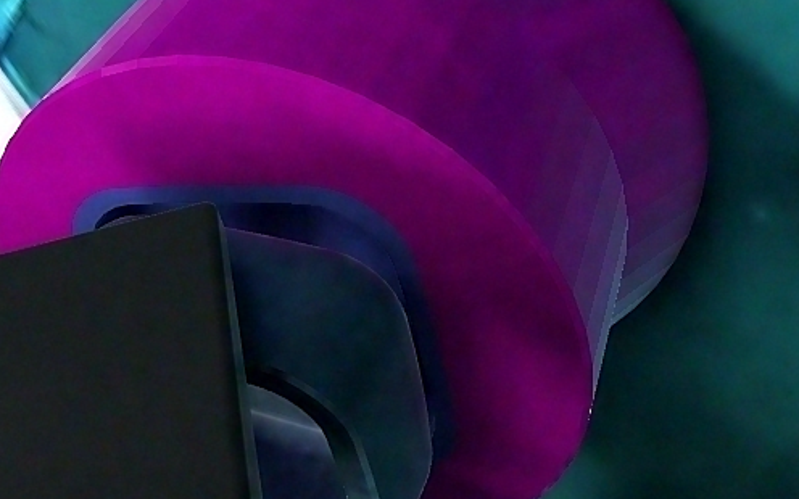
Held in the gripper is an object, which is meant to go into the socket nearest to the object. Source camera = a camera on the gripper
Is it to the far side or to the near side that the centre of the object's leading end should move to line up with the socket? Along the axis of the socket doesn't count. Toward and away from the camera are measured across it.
Far side
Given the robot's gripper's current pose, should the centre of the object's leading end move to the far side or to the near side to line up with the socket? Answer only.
Far side
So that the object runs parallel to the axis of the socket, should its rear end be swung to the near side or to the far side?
Near side
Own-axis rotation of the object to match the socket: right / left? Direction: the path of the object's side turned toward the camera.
Left
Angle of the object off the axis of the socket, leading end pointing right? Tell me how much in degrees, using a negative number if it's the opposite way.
0
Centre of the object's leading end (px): (280, 318)
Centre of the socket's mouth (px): (259, 335)
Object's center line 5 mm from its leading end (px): (257, 359)
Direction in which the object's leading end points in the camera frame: [0.46, -0.70, 0.55]
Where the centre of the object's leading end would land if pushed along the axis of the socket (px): (298, 284)
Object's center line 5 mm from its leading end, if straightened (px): (260, 355)
